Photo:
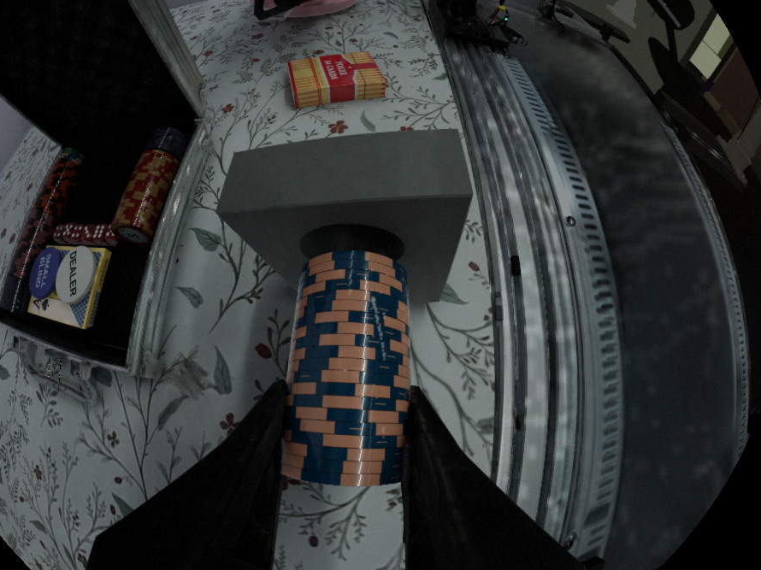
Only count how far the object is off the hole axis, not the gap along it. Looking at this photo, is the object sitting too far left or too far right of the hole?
It's sitting too far right.
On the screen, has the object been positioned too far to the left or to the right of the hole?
It has been positioned too far to the right.
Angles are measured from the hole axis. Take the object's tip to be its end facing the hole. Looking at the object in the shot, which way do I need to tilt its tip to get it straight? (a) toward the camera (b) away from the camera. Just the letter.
a
